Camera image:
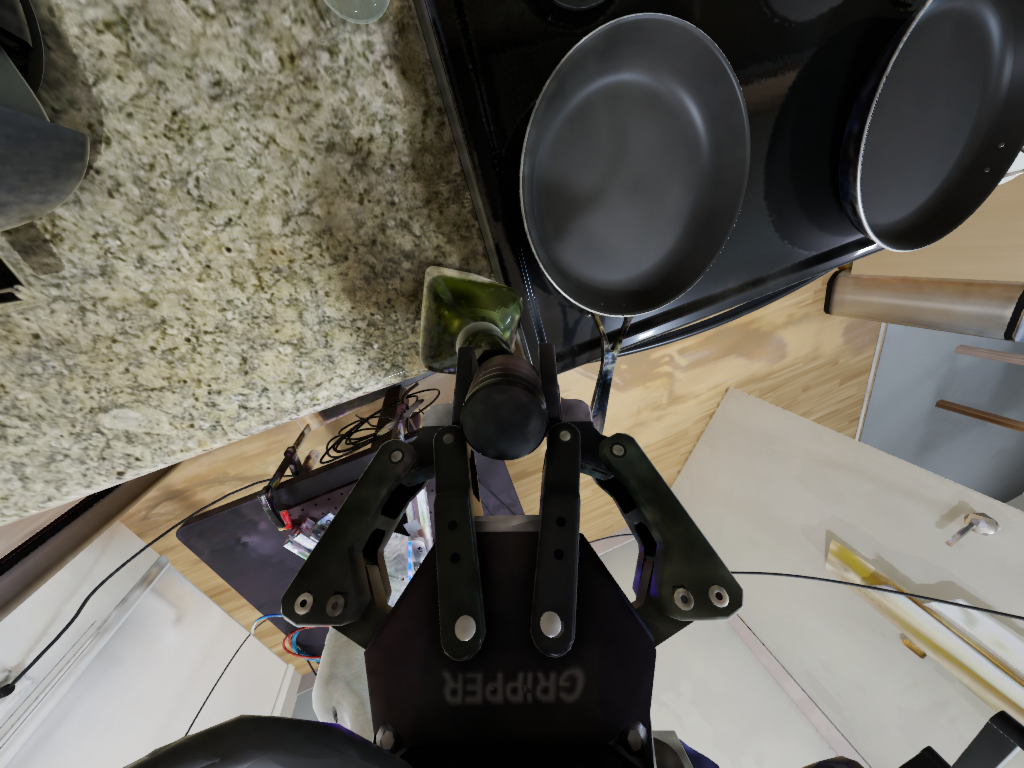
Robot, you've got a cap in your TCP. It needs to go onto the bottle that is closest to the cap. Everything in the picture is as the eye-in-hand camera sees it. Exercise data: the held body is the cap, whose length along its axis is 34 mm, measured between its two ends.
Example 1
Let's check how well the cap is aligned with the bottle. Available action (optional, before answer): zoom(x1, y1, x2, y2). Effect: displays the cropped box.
zoom(430, 320, 570, 460)
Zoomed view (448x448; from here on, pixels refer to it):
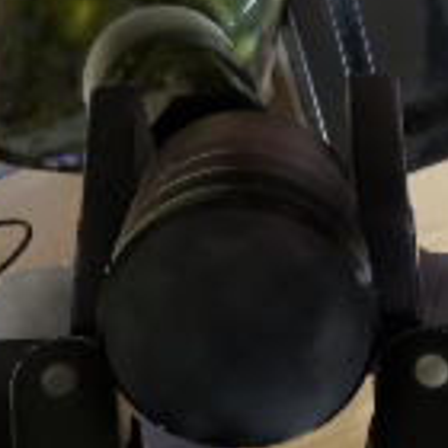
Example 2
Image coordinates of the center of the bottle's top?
[212, 163]
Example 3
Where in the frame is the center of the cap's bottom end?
[247, 217]
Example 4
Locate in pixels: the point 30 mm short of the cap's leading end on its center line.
[239, 315]
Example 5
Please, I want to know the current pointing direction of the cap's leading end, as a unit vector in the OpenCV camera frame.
[0.01, -0.36, 0.93]
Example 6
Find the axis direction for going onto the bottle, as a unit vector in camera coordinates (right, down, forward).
[-0.25, -0.36, 0.90]
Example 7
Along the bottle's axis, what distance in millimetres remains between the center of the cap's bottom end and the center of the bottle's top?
23.0 mm
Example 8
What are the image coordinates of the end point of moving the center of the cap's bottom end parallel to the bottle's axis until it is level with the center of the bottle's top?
[212, 163]
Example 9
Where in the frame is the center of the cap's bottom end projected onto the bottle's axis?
[247, 217]
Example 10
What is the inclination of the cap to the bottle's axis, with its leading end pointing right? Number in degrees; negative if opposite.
15
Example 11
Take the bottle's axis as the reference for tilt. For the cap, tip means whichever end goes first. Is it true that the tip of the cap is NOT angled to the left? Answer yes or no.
yes
